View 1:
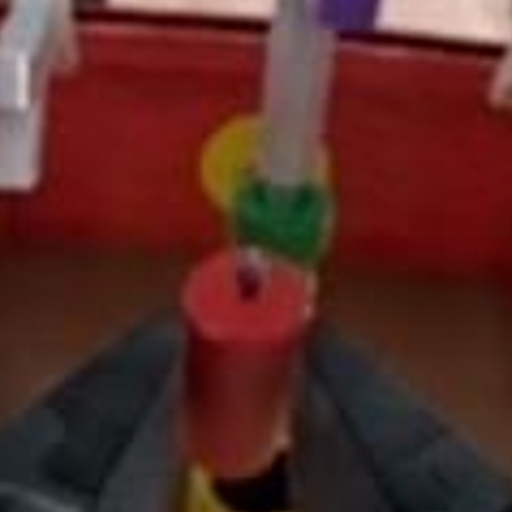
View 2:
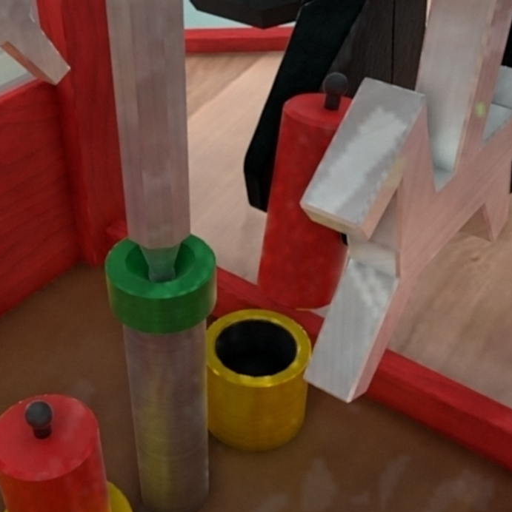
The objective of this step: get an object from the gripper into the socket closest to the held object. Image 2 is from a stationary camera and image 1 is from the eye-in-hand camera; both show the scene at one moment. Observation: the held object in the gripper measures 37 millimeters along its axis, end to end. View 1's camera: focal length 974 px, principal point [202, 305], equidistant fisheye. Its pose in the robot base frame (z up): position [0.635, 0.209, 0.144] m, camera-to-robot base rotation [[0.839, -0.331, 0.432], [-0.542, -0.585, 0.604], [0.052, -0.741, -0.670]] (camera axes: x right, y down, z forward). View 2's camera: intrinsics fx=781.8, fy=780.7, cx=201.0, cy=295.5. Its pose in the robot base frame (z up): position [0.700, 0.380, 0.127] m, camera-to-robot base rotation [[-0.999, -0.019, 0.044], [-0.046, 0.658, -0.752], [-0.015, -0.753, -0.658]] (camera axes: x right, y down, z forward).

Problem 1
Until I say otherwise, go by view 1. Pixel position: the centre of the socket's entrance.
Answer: [258, 478]

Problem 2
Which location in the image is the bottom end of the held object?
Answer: [228, 436]

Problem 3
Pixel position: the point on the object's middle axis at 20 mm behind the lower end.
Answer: [239, 354]

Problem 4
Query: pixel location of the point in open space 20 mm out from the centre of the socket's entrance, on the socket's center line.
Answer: [271, 389]

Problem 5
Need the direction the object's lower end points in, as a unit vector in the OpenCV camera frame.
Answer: [-0.04, 0.61, 0.79]

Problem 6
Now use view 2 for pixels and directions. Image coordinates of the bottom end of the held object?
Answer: [296, 289]

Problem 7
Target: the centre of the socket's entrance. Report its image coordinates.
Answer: [256, 345]

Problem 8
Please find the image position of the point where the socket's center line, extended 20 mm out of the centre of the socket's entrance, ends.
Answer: [259, 259]

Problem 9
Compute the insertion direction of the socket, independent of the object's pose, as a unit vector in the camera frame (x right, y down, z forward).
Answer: [0.01, 0.75, 0.66]

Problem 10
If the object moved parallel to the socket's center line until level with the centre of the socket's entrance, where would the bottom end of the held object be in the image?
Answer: [291, 346]

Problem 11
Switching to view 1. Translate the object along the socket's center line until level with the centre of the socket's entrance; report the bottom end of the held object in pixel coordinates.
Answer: [222, 495]

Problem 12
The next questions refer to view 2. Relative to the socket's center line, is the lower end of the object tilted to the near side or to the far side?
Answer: near side

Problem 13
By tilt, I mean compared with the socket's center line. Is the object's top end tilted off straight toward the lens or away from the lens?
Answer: Away from the lens, 9 degrees.

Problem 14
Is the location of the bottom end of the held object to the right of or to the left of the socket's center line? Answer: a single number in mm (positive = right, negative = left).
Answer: +6.5

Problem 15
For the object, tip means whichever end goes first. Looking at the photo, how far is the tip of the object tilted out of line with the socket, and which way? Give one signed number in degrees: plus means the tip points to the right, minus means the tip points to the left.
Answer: -5°

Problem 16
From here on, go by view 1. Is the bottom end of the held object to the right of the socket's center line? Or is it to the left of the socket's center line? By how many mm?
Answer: 5.1 mm left
